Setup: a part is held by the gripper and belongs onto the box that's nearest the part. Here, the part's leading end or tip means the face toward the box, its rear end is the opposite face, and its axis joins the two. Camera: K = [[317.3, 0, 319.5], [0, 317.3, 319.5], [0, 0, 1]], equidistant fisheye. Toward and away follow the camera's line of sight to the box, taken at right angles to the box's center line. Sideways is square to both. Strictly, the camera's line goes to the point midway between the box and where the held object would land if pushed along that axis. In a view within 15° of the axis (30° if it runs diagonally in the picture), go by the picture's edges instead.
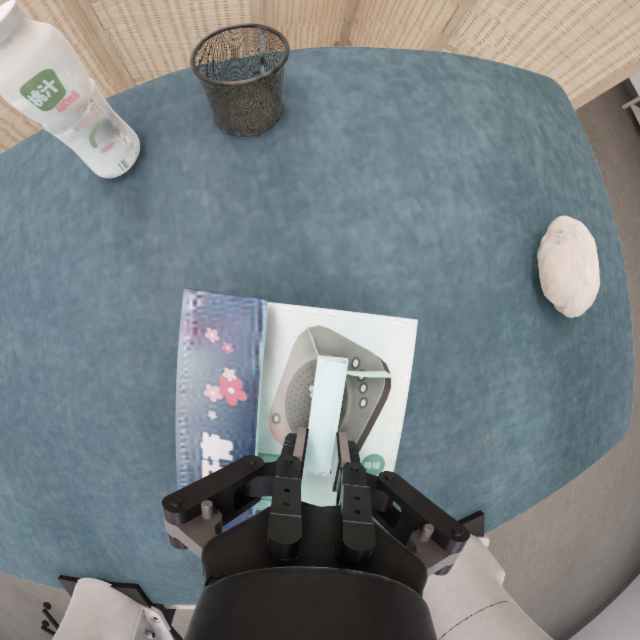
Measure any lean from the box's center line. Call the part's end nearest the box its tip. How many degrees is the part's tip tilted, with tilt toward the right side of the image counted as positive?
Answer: 7°
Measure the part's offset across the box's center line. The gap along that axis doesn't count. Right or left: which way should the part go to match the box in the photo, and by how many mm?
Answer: Right, 3.1 mm
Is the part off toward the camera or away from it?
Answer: toward
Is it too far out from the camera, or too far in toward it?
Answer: Too far in toward the camera, 13.3 mm.
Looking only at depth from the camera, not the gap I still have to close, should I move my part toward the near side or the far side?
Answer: Toward the far side.
